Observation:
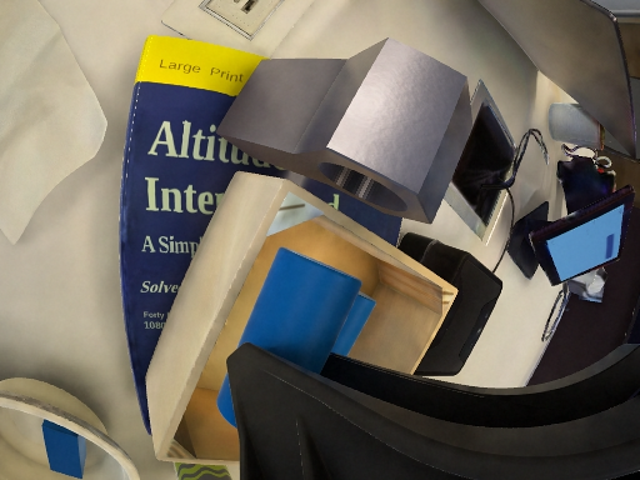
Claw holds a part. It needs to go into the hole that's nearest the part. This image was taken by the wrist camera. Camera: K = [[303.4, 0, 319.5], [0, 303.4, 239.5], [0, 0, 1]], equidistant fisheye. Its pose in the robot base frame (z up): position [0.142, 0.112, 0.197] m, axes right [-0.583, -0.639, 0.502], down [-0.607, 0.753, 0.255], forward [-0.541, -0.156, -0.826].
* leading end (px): (321, 263)
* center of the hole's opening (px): (362, 188)
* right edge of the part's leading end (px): (363, 281)
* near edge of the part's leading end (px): (320, 264)
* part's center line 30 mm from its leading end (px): (286, 345)
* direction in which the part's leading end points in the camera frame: [0.39, -0.92, 0.04]
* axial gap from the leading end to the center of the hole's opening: 28.3 mm
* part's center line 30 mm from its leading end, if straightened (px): (280, 341)
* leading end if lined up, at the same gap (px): (323, 263)
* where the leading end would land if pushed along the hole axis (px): (361, 185)

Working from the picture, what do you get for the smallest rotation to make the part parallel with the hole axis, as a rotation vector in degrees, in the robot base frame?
[-4, -1, -2]

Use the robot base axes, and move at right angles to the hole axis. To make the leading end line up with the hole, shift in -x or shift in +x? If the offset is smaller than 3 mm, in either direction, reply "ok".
ok

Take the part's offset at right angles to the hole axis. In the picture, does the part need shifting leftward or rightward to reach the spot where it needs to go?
It needs shifting rightward.

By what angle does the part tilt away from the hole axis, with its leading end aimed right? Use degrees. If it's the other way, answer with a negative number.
-4

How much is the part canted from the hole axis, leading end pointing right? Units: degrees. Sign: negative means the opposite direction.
-4

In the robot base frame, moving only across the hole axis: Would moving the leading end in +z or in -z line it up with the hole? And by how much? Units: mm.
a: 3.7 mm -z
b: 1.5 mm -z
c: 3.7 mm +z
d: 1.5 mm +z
b

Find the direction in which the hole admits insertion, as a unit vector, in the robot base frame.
[0.27, -0.96, 0.00]

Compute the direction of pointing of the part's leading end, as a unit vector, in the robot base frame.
[0.31, -0.95, -0.07]
